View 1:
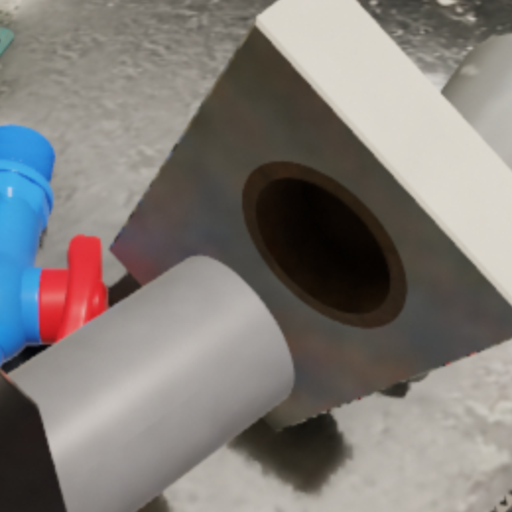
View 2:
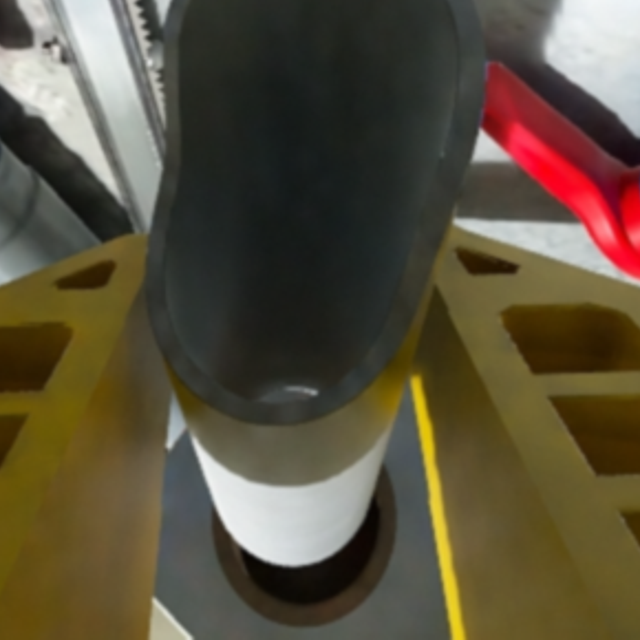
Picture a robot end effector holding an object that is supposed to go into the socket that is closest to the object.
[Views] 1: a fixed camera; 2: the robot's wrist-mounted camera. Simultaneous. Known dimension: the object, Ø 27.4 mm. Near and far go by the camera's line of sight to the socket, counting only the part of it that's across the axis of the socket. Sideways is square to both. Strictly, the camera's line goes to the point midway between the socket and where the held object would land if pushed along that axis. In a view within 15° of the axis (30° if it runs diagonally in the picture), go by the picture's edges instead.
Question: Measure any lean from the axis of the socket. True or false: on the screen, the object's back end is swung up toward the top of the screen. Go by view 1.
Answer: True

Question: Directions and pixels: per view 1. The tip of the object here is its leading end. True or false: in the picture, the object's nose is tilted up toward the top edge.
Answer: False

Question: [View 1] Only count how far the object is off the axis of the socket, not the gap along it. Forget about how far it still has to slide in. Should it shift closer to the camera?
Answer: Yes

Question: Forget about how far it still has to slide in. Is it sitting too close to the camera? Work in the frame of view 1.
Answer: No
